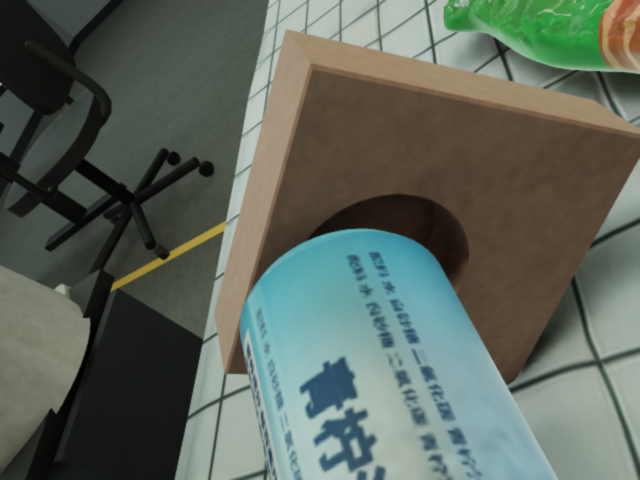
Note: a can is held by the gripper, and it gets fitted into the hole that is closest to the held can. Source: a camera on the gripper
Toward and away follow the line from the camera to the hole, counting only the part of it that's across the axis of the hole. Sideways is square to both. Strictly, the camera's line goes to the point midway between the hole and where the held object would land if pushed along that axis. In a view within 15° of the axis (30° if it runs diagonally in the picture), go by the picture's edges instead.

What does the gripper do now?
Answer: Swing the can's rear end 3° right and 8° closer to the camera, pivoting on its leading end. Shift the can 12.6 mm right and 13.9 mm farther from the camera. Then push it straight in.

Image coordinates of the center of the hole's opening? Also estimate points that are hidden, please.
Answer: x=380, y=277

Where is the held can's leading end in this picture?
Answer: x=339, y=297

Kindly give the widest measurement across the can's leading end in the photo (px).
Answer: 188

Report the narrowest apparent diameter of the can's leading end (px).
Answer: 124

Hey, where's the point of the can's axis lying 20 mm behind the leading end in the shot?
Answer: x=361, y=358

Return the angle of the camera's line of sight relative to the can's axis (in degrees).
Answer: 49

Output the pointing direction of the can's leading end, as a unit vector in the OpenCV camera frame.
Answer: [-0.24, -0.65, 0.72]

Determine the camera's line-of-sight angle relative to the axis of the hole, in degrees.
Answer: 41

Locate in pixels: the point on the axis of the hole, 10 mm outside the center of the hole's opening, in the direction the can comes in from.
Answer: x=392, y=298

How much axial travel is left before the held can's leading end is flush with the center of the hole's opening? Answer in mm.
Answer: 15.9 mm

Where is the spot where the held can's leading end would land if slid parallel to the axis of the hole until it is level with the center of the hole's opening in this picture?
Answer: x=324, y=262
